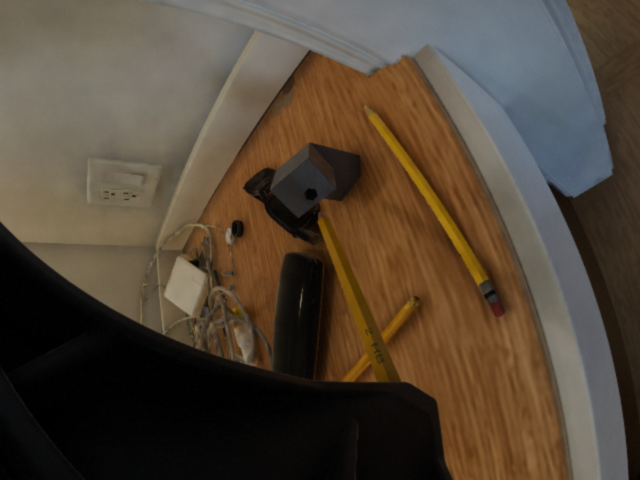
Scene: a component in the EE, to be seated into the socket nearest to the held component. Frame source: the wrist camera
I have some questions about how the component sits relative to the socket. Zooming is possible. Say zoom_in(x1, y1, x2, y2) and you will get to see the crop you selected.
zoom_in(270, 160, 370, 260)
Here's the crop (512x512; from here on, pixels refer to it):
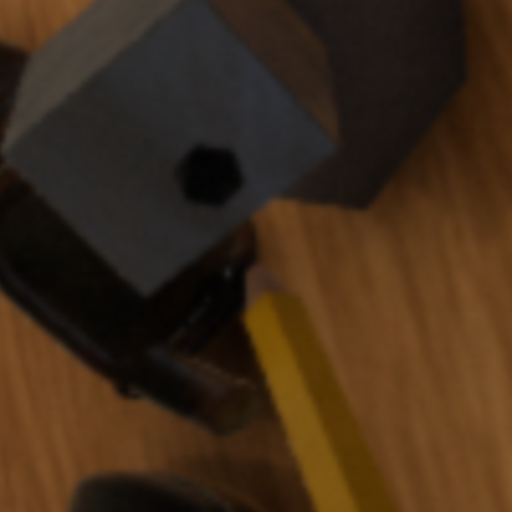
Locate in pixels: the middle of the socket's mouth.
(208, 176)
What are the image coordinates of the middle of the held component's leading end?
(254, 266)
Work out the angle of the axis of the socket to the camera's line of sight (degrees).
24°
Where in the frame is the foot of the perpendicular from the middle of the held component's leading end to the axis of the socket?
(208, 201)
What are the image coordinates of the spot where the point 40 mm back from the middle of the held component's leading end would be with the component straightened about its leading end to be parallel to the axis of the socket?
(259, 452)
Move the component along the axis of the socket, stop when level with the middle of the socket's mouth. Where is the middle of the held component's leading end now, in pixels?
(253, 239)
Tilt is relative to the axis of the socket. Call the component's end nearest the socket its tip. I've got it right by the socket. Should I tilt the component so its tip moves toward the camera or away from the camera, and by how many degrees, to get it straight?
Tip toward the camera, 3°
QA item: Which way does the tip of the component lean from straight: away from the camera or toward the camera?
The tip leans 3° away from the camera.
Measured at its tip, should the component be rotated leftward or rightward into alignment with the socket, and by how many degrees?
Rightward, 9°
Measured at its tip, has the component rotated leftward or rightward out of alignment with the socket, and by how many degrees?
Leftward, 9°
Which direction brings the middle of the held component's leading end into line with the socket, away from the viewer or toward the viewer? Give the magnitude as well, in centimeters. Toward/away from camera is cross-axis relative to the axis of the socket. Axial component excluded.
toward, 0.84 cm
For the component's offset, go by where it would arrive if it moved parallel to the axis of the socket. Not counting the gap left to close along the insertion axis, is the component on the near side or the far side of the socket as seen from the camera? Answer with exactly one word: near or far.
far
